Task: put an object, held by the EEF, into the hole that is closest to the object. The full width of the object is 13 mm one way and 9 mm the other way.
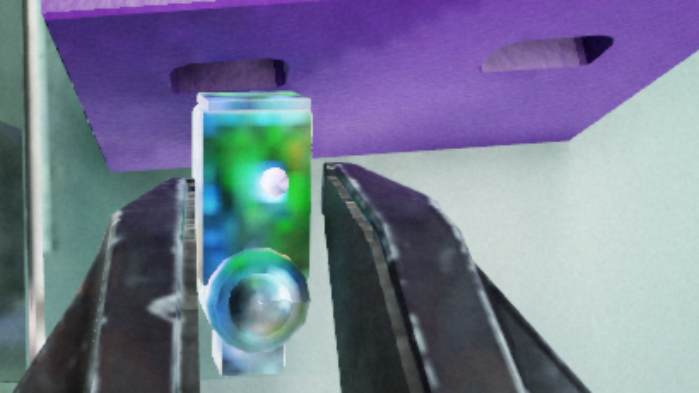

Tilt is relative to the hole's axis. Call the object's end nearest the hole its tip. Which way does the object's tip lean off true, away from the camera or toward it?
Toward
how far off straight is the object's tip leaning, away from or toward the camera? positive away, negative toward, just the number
-24°
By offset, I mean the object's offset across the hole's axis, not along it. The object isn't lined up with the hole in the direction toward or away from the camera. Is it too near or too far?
Too near
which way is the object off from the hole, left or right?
right
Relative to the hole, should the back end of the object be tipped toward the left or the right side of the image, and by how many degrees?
Toward the right side, 5 degrees
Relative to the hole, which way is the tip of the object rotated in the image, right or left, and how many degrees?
Right, 5 degrees
